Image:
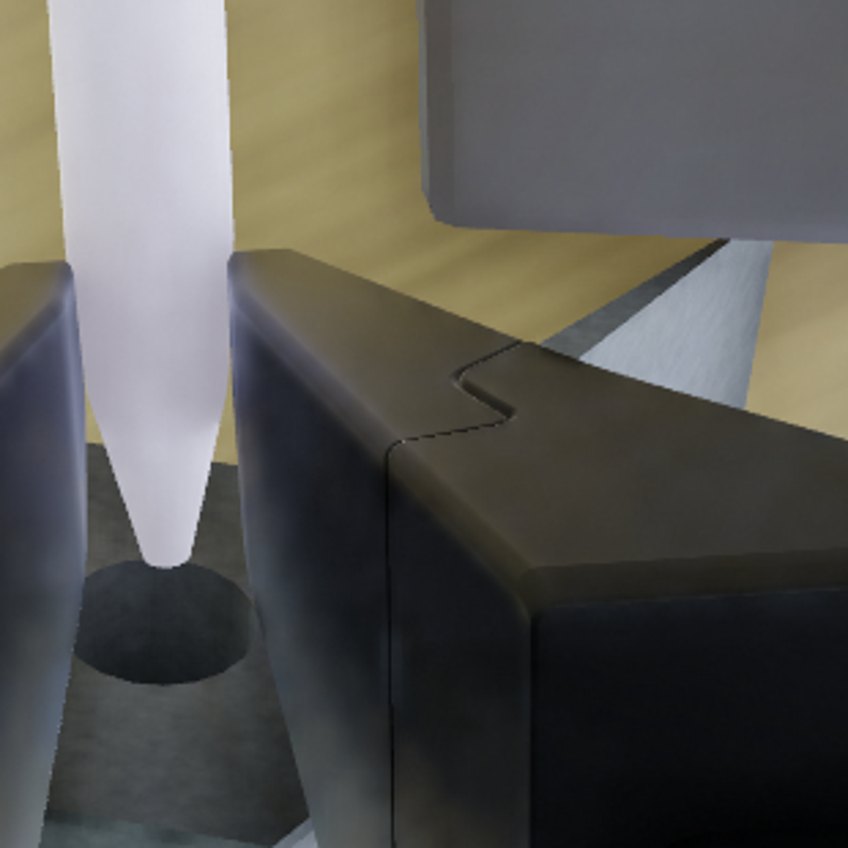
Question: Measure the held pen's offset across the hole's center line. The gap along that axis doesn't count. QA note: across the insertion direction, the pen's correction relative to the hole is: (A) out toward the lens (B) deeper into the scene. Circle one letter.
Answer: A
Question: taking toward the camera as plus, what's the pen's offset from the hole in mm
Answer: -4 mm
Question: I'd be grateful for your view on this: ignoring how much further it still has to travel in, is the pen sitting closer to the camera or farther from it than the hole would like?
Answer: farther
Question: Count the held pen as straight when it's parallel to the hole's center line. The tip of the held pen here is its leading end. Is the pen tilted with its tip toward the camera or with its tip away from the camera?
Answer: It's tilted 1.5° with its tip toward the camera.
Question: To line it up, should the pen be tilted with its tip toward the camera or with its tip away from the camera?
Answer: Tilt it 1.5° with its tip away from the camera.
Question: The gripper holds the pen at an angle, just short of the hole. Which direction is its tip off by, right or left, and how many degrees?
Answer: Right, 5.3 degrees
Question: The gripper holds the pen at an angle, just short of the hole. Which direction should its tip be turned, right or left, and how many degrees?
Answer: Left, 5.3 degrees
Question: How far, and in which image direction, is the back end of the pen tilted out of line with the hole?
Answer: 5.3° to the left
